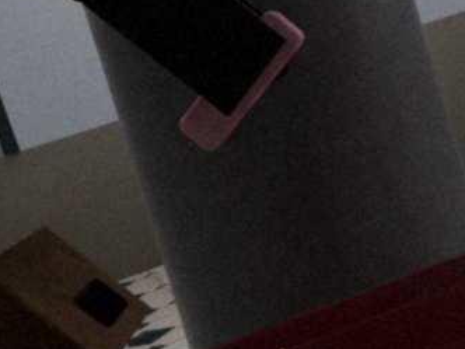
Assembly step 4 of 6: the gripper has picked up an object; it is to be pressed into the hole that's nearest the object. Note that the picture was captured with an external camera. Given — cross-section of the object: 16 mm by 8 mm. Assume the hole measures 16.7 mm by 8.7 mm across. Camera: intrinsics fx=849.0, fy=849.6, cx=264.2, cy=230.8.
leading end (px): (198, 136)
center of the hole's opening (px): (101, 302)
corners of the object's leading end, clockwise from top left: (174, 127), (187, 118), (220, 144), (210, 156)
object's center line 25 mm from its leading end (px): (286, 26)
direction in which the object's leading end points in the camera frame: [-0.63, 0.74, 0.22]
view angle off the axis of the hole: 67°

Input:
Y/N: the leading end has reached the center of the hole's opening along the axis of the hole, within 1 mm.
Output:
no
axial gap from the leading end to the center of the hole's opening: 3.66 cm
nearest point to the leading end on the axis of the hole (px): (217, 152)
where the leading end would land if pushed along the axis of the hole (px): (84, 286)

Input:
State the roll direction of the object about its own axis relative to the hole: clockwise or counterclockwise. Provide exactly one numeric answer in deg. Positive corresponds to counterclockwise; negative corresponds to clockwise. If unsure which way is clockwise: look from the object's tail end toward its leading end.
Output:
1

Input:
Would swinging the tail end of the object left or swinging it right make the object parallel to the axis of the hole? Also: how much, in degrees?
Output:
left, 1°

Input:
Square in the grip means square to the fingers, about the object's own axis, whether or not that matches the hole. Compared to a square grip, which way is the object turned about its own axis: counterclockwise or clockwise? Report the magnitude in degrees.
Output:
counterclockwise, 2°

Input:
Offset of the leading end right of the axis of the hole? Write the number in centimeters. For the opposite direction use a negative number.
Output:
-0.44

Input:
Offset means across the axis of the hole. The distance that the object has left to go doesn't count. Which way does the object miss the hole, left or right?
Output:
left
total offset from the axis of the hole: 0.45 cm
